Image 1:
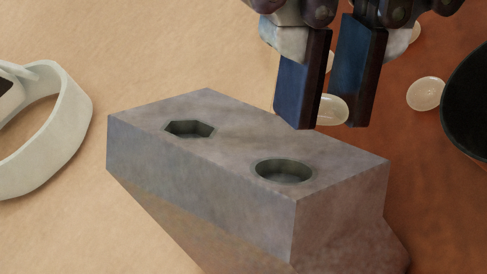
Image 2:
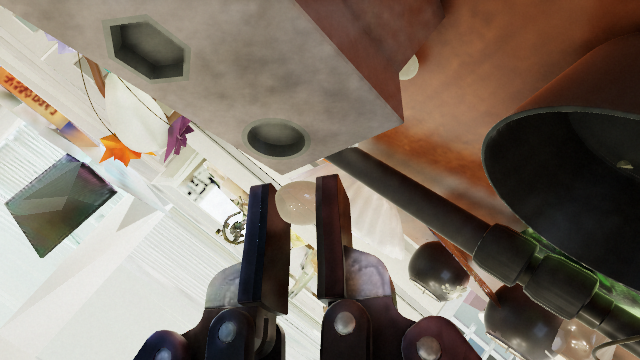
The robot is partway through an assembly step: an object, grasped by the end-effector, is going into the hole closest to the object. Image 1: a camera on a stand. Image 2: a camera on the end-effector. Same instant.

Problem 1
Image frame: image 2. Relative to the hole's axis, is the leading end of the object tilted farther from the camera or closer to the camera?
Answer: Farther
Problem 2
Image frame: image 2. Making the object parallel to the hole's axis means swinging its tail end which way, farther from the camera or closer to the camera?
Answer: Farther
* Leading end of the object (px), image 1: [321, 121]
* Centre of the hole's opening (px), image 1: [283, 170]
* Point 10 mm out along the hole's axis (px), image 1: [286, 145]
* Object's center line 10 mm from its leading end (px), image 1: [324, 94]
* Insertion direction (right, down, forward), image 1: [-0.09, 0.92, 0.38]
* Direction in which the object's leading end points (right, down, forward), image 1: [-0.09, 0.96, 0.26]
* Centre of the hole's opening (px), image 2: [276, 140]
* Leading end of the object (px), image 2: [303, 193]
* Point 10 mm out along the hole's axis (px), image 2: [273, 163]
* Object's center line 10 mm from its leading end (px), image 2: [302, 218]
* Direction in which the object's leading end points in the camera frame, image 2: [0.01, -0.79, 0.61]
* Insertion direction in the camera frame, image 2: [0.04, -0.86, 0.51]
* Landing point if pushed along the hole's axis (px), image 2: [306, 144]
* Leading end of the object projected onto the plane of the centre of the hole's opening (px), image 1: [314, 173]
